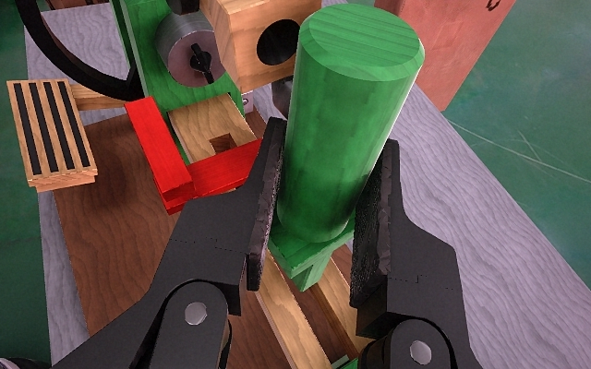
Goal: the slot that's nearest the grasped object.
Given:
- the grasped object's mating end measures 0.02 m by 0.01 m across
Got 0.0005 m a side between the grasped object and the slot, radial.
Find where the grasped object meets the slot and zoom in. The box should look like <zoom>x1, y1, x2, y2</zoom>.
<zoom>140, 89, 420, 369</zoom>
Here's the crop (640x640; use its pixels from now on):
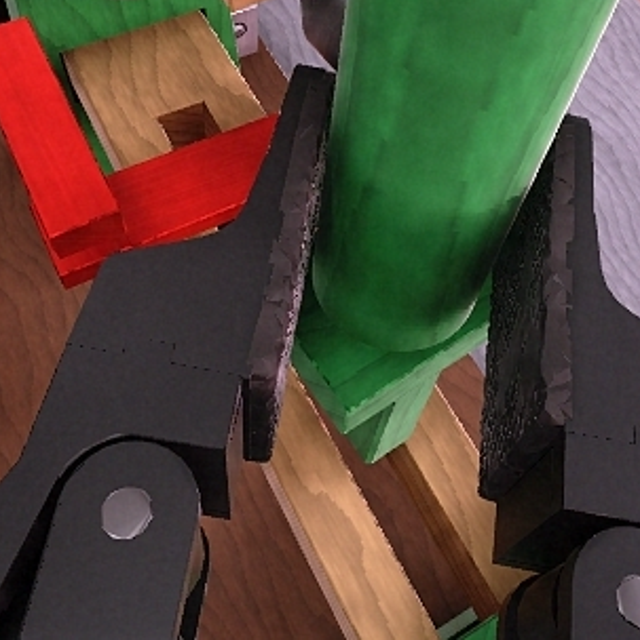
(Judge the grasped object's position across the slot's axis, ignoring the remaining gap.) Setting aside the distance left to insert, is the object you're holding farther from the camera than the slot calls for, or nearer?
Nearer
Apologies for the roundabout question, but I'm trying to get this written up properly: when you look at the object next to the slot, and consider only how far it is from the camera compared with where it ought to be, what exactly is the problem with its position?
It's too close to the camera
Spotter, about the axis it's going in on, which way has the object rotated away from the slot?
Counterclockwise
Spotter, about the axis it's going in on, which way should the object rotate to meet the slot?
Clockwise
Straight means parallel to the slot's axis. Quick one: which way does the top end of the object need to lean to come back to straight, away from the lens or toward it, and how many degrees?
Toward the lens, 4°
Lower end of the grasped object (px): [356, 406]
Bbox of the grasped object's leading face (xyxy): [302, 349, 412, 467]
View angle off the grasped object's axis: 23 degrees
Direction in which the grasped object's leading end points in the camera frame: [-0.11, 0.58, 0.81]
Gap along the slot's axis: 3.3 mm
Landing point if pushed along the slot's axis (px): [354, 411]
